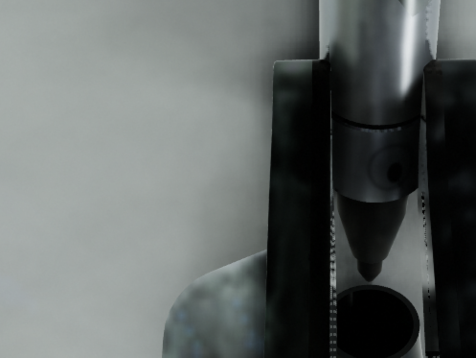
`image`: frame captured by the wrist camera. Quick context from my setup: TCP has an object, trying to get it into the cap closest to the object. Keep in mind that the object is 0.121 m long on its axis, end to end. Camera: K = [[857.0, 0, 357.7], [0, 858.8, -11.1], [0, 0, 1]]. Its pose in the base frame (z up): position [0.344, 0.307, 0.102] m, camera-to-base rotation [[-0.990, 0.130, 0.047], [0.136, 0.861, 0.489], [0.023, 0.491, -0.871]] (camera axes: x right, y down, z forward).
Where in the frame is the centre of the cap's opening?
[370, 323]
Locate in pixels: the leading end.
[369, 279]
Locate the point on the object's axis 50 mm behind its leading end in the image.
[379, 7]
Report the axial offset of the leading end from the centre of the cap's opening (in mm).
7.0 mm
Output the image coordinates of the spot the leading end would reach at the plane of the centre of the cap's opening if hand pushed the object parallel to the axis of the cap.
[368, 310]
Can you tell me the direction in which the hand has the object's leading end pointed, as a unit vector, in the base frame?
[0.16, 0.99, -0.01]
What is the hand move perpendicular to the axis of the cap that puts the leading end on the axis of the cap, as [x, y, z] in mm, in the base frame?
[-0.2, 0.0, 2.5]
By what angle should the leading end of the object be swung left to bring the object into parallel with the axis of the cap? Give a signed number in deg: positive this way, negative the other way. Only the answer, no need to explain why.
-1.0
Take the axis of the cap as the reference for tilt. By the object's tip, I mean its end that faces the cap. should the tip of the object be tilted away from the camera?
no
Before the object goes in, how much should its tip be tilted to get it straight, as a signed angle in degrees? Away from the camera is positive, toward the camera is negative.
-1.8°
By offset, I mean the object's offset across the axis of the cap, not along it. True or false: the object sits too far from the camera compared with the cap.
True
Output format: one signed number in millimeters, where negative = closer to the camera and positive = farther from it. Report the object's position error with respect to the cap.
2.5
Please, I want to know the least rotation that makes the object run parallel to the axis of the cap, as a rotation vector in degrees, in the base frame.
[2, 0, 1]
